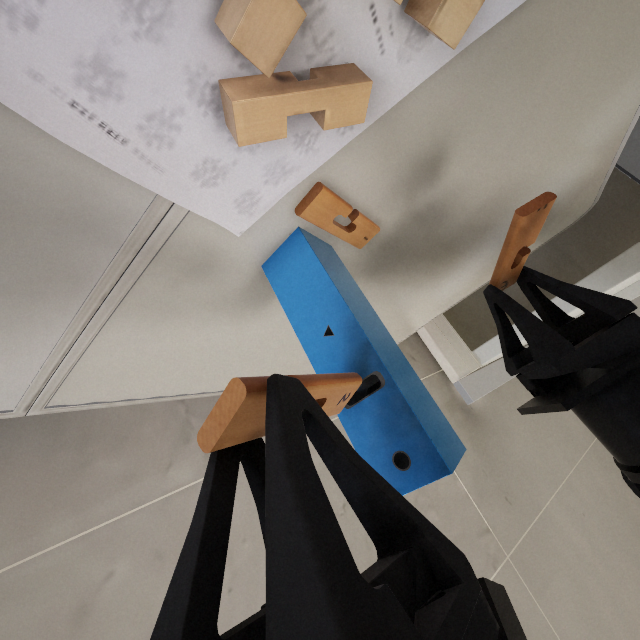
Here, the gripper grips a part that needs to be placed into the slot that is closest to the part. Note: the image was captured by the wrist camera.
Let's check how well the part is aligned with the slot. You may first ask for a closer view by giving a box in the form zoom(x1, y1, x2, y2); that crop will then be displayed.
zoom(180, 260, 420, 500)
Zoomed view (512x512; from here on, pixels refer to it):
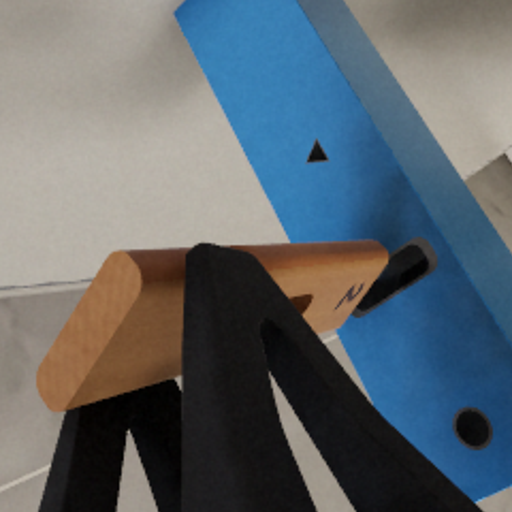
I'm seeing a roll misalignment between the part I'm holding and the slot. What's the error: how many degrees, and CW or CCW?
19.3° CCW
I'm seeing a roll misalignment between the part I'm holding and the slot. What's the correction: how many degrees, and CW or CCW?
19.3° CW
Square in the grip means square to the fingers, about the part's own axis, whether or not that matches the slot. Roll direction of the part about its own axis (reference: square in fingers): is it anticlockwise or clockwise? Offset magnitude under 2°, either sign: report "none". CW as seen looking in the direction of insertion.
anticlockwise
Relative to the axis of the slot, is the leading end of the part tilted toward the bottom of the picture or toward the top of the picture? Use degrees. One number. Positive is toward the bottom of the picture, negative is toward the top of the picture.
0.7
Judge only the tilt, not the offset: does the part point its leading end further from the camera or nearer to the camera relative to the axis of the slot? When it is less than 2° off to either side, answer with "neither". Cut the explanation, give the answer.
further
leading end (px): (352, 284)
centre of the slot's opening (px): (387, 278)
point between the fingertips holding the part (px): (166, 295)
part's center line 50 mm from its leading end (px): (247, 303)
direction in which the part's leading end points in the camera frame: [0.50, 0.13, 0.85]
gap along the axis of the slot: 21.7 mm
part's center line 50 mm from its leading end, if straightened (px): (236, 309)
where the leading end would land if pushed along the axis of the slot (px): (387, 277)
